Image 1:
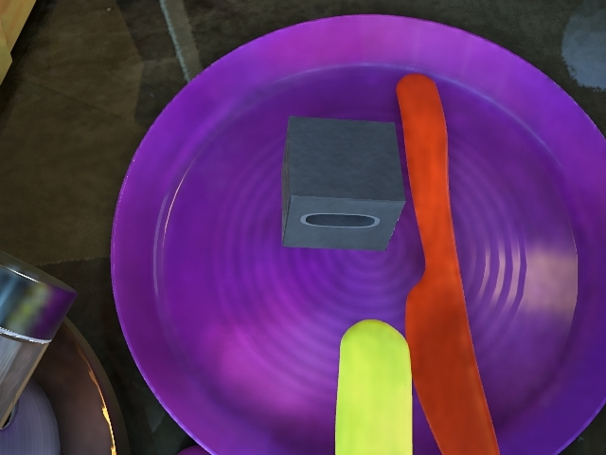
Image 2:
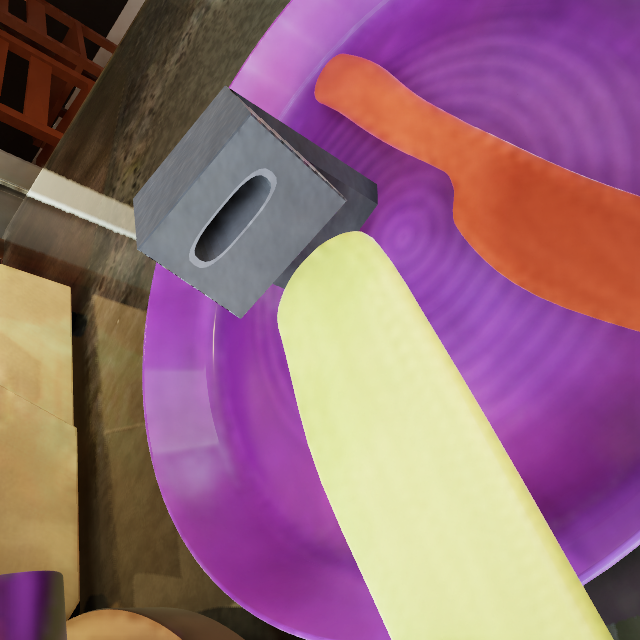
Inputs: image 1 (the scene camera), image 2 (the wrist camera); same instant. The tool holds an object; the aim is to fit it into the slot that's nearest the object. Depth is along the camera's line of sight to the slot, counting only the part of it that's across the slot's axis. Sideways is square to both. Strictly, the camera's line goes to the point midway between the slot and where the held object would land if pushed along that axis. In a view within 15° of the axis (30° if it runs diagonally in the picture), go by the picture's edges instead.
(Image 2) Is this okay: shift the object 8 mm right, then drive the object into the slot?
No. That move goes the wrong way. Tilt the object's tail end 3° right, pivoting on its leading end. Move the object 8 mm left. Then push it straight in.
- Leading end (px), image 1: [372, 320]
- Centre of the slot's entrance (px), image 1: [340, 220]
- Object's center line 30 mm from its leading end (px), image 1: [375, 427]
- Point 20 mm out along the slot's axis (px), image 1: [344, 278]
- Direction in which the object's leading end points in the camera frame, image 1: [0.04, -0.82, 0.58]
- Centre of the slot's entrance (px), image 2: [232, 219]
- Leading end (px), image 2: [311, 261]
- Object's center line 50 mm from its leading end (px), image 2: [437, 512]
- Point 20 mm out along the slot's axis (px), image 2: [251, 259]
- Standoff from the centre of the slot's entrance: 31 mm
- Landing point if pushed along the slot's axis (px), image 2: [268, 197]
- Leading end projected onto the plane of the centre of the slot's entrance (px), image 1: [364, 226]
